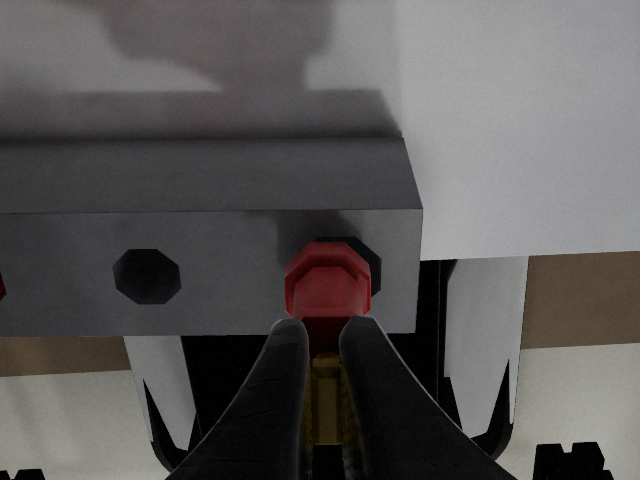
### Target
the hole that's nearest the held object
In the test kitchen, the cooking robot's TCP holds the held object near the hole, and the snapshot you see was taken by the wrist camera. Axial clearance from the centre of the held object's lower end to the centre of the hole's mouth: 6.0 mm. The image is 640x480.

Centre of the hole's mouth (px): [336, 275]
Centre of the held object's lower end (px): [327, 278]
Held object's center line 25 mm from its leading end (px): [327, 327]
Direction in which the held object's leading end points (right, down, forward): [0.01, -0.33, 0.94]
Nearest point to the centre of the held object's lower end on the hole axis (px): [337, 288]
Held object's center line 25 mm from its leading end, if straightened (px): [328, 346]
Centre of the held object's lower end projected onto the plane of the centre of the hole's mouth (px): [327, 265]
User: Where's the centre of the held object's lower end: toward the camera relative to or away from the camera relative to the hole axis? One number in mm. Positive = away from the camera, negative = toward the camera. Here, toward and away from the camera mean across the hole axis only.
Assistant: -2.9
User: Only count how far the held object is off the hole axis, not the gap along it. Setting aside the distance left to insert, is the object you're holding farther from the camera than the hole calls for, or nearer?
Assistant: Nearer
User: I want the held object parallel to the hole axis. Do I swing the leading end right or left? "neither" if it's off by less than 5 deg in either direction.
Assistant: neither
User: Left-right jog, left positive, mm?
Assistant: -2.1 mm
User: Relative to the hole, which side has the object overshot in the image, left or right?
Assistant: Left
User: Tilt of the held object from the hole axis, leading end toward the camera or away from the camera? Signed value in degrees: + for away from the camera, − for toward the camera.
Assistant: 11
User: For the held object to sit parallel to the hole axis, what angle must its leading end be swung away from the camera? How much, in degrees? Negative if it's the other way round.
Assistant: -11
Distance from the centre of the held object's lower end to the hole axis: 3.6 mm
